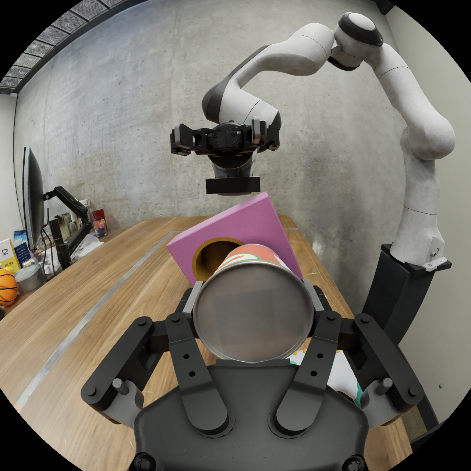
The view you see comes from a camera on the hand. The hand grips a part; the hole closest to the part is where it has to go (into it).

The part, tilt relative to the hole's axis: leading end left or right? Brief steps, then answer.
Leading end at (252, 275)
50 mm back along its center line: (252, 291)
If it were straight, that would be at (253, 307)
The difference has a component of 2.6 px left
At about 1.26 px/mm, that's 2.6 / 1.26 = 2.1 mm
Its tail end leans asin(2.1 / 50) = 2° that way, so its leading end points right
Answer: right
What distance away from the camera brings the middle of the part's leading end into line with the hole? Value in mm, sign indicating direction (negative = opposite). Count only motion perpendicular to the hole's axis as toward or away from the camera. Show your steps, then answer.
Leading end at (252, 275), hole at (225, 268)
Gap along the axis ≈ 14.4 mm
Pushed straight in, it lands at (252, 268)
Its miss has a component of 3.3 px toward the camera
Scale that way ≈ 0.79 px/mm
Offset = 3.3 / 0.79 = 4.2 mm
Answer: 4.2
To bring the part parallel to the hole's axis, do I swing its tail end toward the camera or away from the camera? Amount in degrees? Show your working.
Leading end at (252, 275)
50 mm back along its center line: (252, 291)
If it were straight, that would be at (253, 307)
The difference has a component of 14.4 px toward the camera
At about 0.98 px/mm, that's 14.4 / 0.98 = 14.7 mm
Its tail end leans asin(14.7 / 50) = 17° that way, so its leading end points away from the camera
Answer: away, 17°
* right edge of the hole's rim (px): (255, 272)
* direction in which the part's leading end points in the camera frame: [0.08, -0.04, 1.00]
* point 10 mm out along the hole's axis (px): (223, 273)
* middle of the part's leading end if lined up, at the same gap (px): (223, 275)
